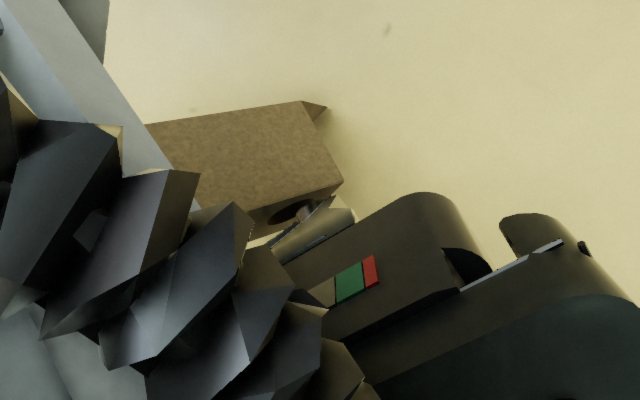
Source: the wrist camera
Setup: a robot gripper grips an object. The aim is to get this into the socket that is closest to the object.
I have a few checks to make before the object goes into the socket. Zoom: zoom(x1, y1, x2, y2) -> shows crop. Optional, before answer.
zoom(210, 110, 380, 280)
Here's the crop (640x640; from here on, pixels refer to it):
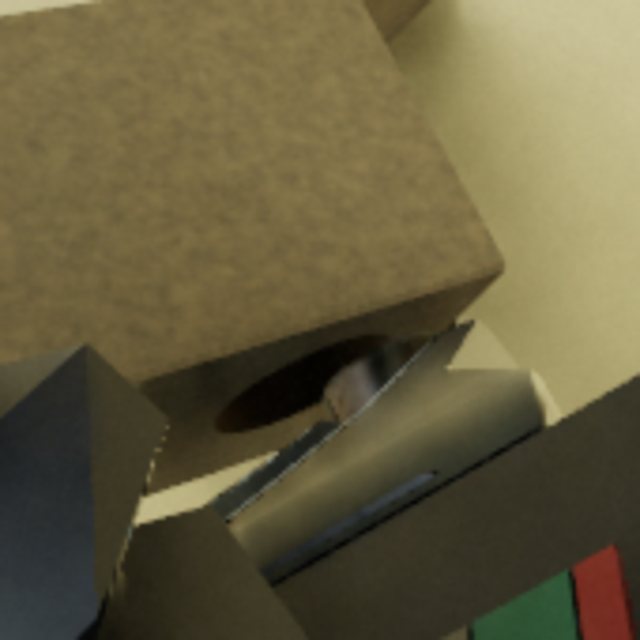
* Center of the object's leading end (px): (383, 364)
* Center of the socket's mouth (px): (304, 384)
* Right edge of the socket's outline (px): (392, 339)
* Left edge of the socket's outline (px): (215, 430)
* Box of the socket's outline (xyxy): [214, 333, 392, 433]
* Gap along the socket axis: 0.9 mm
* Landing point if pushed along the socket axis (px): (378, 355)
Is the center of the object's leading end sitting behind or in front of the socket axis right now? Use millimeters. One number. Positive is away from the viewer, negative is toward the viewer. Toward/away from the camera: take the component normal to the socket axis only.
2.9
